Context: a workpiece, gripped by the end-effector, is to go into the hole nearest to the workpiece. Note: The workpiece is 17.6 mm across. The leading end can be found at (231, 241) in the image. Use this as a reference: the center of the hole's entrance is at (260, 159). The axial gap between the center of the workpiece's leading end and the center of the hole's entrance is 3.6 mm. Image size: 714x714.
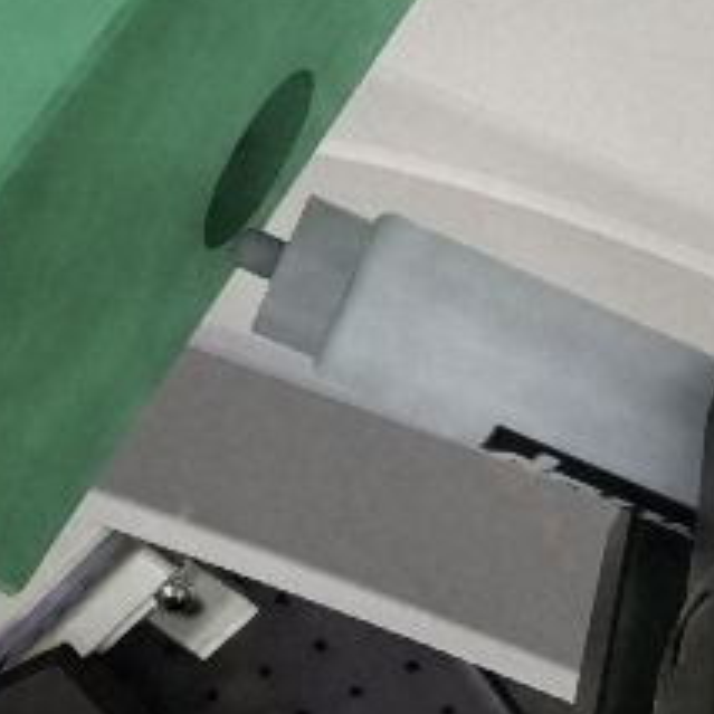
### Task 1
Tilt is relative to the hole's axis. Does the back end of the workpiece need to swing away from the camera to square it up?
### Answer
No
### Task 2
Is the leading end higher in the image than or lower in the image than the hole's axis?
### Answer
Lower
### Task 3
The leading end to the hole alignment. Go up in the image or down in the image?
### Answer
Up
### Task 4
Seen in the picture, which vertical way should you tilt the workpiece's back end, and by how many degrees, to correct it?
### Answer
Down, 5°
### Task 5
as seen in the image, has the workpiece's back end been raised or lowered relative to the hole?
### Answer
it's been raised.
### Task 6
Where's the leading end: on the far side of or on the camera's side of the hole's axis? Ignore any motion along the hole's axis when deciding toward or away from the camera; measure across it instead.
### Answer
Camera's side
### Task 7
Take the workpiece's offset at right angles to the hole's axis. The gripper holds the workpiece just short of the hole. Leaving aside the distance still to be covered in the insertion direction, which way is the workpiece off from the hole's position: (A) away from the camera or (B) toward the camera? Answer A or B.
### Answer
B
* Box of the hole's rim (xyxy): [203, 69, 313, 249]
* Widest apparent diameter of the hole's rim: 205 px
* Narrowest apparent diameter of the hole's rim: 52 px
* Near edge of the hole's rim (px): (237, 143)
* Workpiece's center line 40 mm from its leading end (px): (611, 406)
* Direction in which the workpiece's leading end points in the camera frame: [-0.90, -0.41, -0.14]
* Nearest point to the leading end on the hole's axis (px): (291, 176)
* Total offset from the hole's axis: 11.5 mm
